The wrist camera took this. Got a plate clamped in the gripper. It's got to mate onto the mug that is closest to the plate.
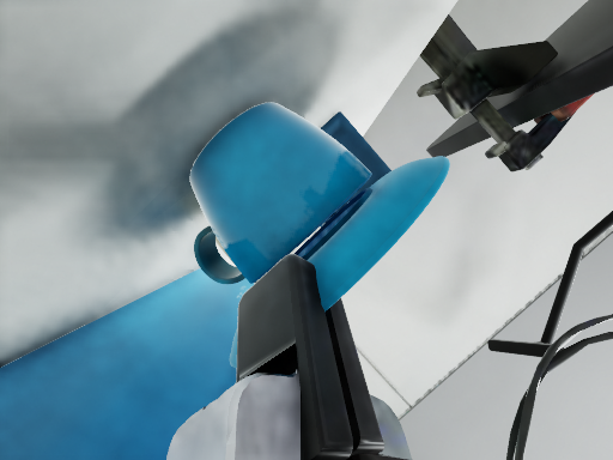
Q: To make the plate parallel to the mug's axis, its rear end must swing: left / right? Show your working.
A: Leading end at [315, 237]
10 mm back along its center line: [333, 256]
If it were straight, that would be at [333, 257]
The difference has a component of 0.8 px right
At about 2.7 px/mm, that's 0.8 / 2.7 = 0.3 mm
Its rear end leans asin(0.3 / 10) = 2° that way, so its leading end points left
Answer: left
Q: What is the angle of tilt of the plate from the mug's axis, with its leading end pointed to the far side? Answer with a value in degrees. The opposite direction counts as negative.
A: 1
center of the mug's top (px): [311, 228]
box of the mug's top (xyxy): [250, 174, 373, 284]
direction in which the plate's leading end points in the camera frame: [-0.69, -0.72, -0.02]
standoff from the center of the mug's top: 3.3 mm
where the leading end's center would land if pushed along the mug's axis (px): [309, 230]
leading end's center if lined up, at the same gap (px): [317, 235]
